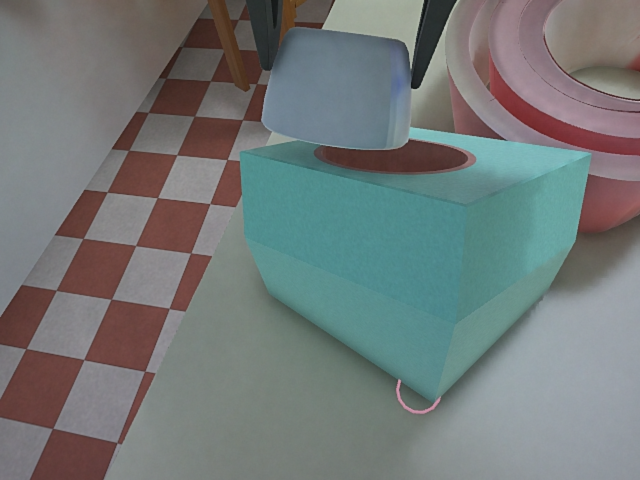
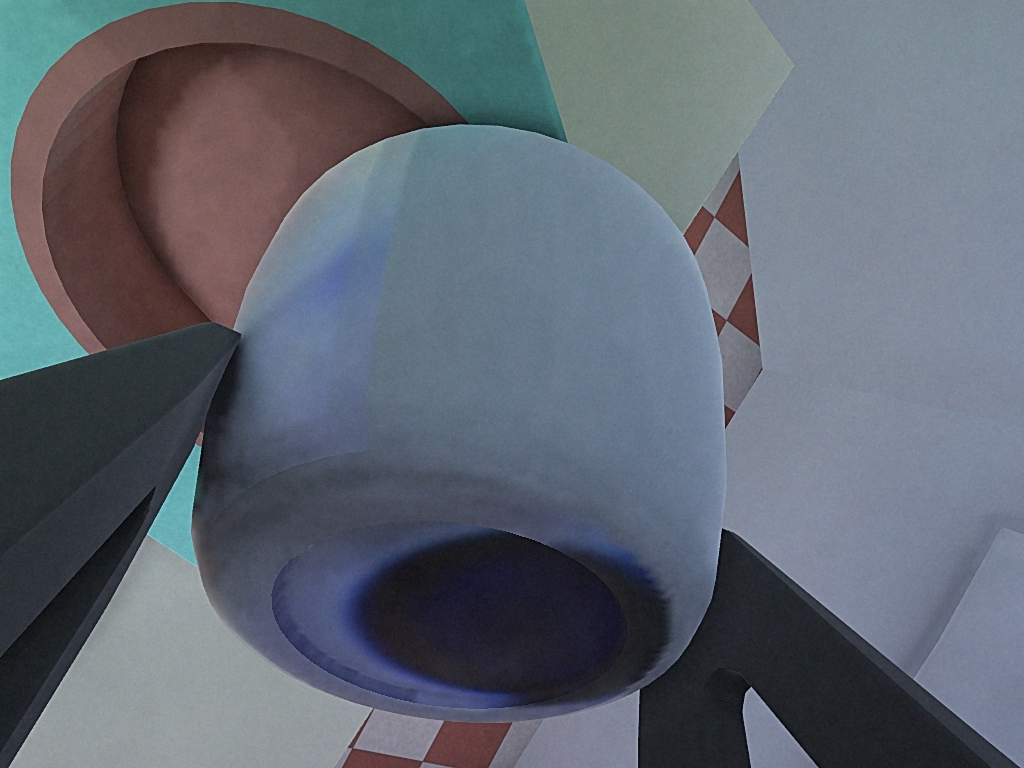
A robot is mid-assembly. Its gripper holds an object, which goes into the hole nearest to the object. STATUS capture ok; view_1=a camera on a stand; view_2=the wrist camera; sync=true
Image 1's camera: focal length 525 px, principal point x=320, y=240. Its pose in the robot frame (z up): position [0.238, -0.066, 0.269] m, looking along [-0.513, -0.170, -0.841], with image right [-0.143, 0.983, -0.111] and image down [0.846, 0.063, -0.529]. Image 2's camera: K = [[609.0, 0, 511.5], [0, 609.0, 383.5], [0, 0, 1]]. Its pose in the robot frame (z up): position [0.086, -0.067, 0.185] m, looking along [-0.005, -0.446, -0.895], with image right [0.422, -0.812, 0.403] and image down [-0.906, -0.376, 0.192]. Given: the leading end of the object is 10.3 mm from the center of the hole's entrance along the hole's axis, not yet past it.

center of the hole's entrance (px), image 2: x=288, y=311

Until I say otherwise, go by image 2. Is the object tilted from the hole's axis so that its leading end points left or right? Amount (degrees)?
right, 7°
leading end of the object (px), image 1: x=335, y=132
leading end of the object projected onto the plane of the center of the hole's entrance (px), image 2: x=473, y=326
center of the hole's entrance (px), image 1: x=393, y=152
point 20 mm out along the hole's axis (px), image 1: x=395, y=105

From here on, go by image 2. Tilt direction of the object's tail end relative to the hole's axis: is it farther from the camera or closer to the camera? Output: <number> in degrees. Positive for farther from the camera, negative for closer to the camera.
-1
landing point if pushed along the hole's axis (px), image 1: x=334, y=156
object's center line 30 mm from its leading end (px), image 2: x=449, y=558
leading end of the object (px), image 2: x=475, y=371
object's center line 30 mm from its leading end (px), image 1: x=344, y=57
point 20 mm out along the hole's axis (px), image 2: x=257, y=410

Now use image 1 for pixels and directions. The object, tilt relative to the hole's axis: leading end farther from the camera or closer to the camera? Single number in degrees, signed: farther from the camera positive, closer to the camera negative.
-1

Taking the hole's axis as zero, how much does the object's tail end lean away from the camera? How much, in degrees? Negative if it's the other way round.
1
